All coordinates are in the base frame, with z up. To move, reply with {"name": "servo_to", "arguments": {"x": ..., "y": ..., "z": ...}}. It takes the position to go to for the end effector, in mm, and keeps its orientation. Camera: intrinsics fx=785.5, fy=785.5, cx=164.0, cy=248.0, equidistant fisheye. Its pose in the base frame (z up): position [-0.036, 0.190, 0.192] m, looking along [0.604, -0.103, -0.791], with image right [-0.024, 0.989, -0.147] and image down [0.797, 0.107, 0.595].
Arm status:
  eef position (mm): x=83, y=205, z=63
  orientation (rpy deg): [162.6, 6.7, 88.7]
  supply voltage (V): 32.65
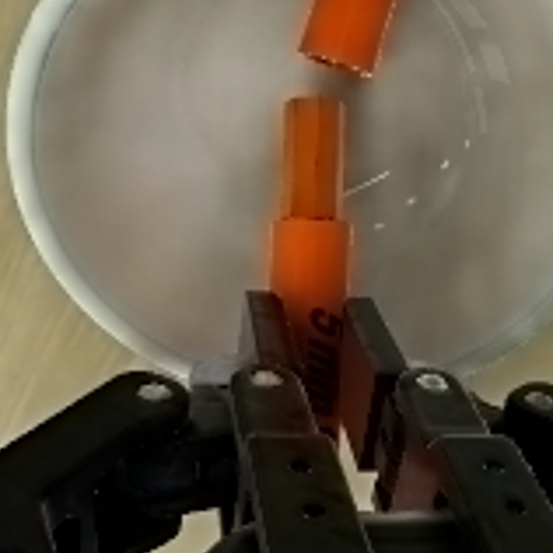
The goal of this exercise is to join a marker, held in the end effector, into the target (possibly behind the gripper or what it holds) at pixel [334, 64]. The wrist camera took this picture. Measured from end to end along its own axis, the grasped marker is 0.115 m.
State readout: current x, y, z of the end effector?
x=83, y=205, z=63
